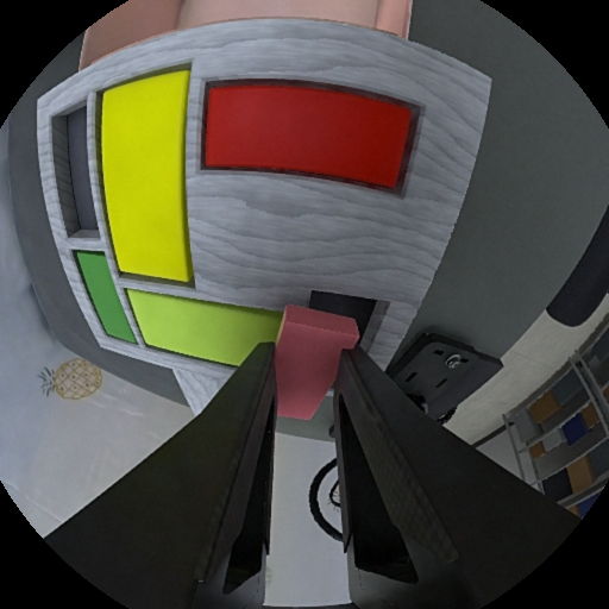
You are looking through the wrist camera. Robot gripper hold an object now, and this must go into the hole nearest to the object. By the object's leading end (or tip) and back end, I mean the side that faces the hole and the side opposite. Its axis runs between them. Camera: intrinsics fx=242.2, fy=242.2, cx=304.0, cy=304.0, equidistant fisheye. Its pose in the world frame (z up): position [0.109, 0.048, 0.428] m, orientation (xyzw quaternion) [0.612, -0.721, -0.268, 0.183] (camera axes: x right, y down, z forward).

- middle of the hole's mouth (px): (333, 352)
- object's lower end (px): (300, 364)
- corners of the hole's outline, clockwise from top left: (310, 289), (389, 301), (347, 391), (293, 386)
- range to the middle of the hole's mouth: 8.0 cm
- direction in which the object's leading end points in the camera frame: [-0.02, -0.56, 0.83]
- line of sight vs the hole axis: 49.1°
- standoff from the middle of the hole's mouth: 5.3 mm
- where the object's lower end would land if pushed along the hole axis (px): (301, 351)

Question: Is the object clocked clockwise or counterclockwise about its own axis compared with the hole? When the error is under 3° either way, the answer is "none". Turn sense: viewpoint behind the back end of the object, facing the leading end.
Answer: clockwise

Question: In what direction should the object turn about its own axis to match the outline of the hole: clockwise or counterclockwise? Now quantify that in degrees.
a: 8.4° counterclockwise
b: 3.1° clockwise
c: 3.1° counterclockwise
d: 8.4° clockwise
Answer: a

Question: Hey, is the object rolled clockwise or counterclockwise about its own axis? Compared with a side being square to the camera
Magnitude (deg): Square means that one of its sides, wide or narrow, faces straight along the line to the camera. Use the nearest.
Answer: 15.6° clockwise

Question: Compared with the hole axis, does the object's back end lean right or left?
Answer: right

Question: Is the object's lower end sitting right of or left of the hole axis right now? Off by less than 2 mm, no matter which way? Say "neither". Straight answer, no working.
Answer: left

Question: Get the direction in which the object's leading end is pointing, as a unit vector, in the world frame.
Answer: [-0.05, 0.09, -0.99]

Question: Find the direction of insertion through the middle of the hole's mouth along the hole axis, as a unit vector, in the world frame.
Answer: [0.00, 0.00, -1.00]

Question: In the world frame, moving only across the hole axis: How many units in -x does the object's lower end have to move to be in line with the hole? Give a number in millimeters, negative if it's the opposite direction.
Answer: 1.7

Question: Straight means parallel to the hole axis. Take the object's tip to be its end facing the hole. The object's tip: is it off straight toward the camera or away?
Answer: Away, by 3.6°.

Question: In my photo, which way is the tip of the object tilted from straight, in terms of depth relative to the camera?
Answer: Away from the camera

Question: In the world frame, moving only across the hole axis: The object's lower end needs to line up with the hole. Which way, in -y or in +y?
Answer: -y

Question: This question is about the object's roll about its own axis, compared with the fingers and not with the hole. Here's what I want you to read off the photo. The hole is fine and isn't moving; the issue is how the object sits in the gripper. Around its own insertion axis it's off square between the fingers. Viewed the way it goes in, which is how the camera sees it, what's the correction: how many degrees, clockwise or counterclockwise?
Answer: 14.1 degrees counterclockwise

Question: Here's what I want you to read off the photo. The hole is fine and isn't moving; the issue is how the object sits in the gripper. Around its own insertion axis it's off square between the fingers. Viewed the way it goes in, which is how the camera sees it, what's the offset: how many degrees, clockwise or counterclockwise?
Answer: 14.1 degrees clockwise

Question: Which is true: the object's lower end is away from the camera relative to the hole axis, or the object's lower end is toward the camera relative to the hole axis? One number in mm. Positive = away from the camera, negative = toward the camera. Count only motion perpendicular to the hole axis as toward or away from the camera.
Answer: 0.1
